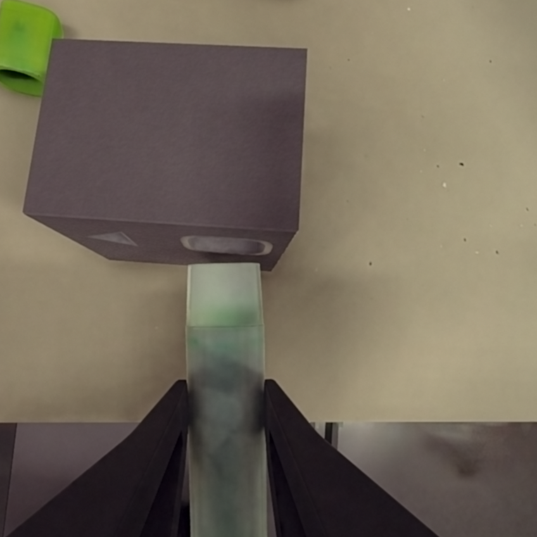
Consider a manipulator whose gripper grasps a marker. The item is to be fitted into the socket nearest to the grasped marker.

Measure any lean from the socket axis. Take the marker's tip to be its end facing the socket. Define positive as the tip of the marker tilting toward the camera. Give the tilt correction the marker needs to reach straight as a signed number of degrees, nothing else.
-6.2

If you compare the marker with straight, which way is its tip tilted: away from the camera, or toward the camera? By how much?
Toward the camera, 6.2 degrees

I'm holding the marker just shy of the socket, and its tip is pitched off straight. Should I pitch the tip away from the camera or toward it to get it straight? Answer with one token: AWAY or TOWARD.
AWAY

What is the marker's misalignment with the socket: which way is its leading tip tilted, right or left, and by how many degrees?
Left, 5.6 degrees

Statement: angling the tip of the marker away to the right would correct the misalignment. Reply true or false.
true
